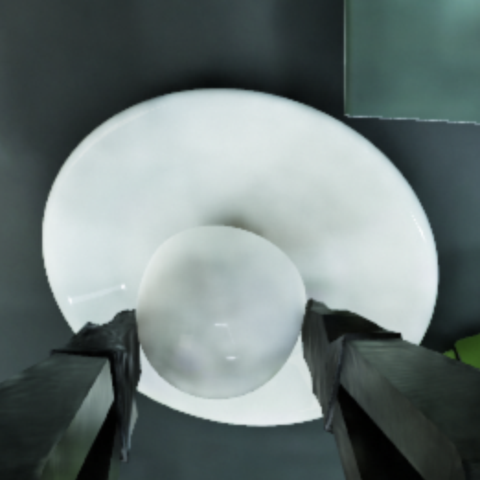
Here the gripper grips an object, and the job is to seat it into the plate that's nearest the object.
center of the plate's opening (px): (228, 287)
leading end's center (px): (224, 294)
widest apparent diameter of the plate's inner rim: 360 px
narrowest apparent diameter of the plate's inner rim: 288 px
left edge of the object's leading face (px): (146, 271)
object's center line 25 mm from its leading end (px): (202, 367)
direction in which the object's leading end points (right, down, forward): [0.22, -0.56, 0.80]
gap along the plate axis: 8 mm
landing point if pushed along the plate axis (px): (229, 275)
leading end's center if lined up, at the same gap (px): (223, 306)
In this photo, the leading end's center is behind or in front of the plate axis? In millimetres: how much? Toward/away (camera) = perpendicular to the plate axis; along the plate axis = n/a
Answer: in front, 3 mm
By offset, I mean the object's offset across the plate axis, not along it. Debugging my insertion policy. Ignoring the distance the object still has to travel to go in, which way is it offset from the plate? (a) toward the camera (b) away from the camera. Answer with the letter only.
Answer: a
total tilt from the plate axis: 1°
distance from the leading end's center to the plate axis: 4 mm
